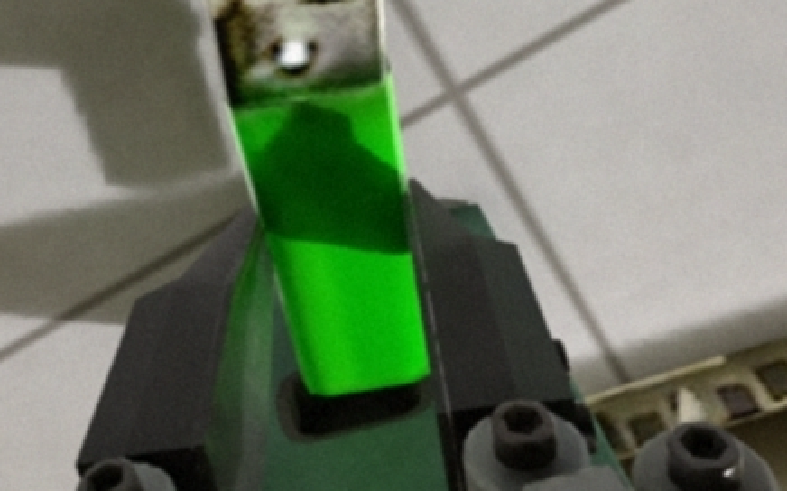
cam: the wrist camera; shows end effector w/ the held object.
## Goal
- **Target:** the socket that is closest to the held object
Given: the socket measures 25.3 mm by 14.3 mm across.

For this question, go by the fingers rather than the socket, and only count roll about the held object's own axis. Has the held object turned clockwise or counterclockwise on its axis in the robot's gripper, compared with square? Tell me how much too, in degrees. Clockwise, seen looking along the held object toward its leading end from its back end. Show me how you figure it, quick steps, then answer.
Across its leading end, its midline runs from x=302, y=371 to x=430, y=351
Square in the fingers, that would run from x=302, y=369 to x=430, y=353
So it's rolled about 3° counterclockwise
Answer: Counterclockwise, 3°

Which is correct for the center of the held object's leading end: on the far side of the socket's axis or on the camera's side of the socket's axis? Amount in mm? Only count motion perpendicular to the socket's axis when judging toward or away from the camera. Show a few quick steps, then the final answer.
Leading end at x=366, y=361, socket at x=353, y=393
Gap along the axis ≈ 12.1 mm
Pushed straight in, it lands at x=373, y=404
Its miss has a component of 14.5 px towards the camera
Scale that way ≈ 4.5 px/mm
Offset = 14.5 / 4.5 = 3.2 mm
Answer: Camera's side, 3.2 mm

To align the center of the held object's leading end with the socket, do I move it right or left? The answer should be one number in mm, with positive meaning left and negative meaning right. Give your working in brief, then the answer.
Leading end at x=366, y=361, socket at x=353, y=393
Gap along the axis ≈ 12.1 mm
Pushed straight in, it lands at x=373, y=404
Its miss has a component of 17.6 px right
Scale that way ≈ 5.33 px/mm
Offset = 17.6 / 5.33 = 3.3 mm
Answer: 3.3

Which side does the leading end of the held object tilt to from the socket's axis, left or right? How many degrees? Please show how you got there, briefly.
Leading end at x=366, y=361
50 mm back along its center line: x=322, y=135
If it were straight, that would be at x=327, y=135
The difference has a component of 4.8 px left
At about 6.87 px/mm, that's 4.8 / 6.87 = 0.7 mm
Its back end leans asin(0.7 / 50) = 1° that way, so its leading end points right
Answer: Right, 1°

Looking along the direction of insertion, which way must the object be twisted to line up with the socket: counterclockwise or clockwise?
counterclockwise

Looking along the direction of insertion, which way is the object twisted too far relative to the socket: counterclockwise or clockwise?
clockwise
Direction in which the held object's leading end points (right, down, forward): [0.16, 0.82, 0.54]
